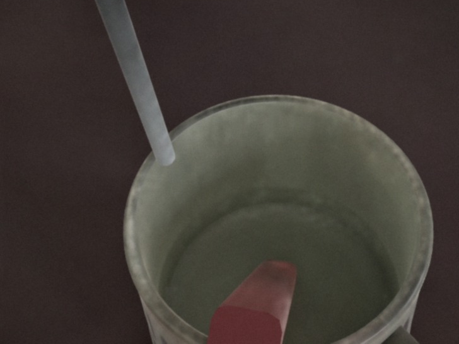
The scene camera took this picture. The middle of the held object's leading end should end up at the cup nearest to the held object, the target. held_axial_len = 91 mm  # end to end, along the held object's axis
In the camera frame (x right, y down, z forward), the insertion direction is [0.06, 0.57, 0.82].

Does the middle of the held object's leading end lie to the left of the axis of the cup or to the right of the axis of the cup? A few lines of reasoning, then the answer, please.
Lower end at (166, 158), cup at (275, 207)
Gap along the axis ≈ 4.4 mm
Pushed straight in, it lands at (168, 166)
Its miss has a component of 98.3 px left
Scale that way ≈ 3.07 px/mm
Offset = 98.3 / 3.07 = 32.0 mm
So: left
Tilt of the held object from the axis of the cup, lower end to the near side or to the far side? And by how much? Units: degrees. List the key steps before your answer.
If it were straight, the held object would be seen about 37° from end-on
It's seen about 37° from end-on
Its upper end leans 37 - 37 = 0°
So: 0 deg
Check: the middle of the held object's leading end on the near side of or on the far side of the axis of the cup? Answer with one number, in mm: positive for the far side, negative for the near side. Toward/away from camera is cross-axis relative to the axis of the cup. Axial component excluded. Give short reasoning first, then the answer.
Lower end at (166, 158), cup at (275, 207)
Gap along the axis ≈ 4.4 mm
Pushed straight in, it lands at (168, 166)
Its miss has a component of 59.1 px to the far side
Scale that way ≈ 2.58 px/mm
Offset = 59.1 / 2.58 = 22.9 mm
So: 22.9
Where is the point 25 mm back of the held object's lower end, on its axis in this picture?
(149, 110)
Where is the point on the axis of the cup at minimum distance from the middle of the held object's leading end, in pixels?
(275, 200)
